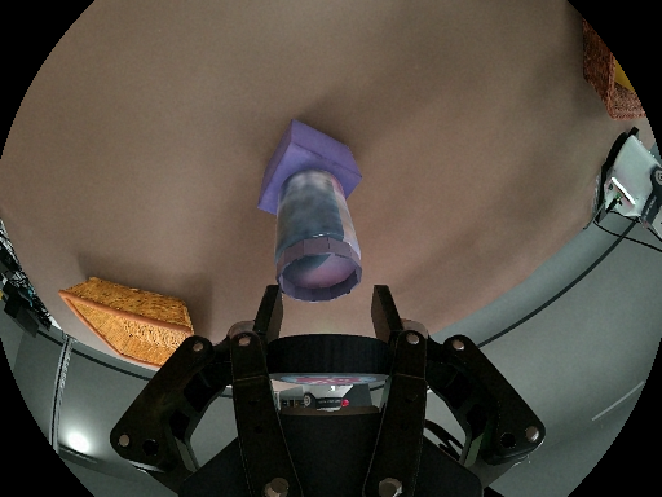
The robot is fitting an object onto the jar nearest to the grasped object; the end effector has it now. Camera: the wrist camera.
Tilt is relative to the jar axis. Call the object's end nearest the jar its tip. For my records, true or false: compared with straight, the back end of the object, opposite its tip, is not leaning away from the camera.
False

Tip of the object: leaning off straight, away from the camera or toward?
Toward

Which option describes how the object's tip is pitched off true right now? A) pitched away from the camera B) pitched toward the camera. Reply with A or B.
B

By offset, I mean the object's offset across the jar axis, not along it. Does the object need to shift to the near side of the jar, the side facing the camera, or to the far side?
far

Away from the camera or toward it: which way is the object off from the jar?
toward

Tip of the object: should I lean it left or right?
Left.
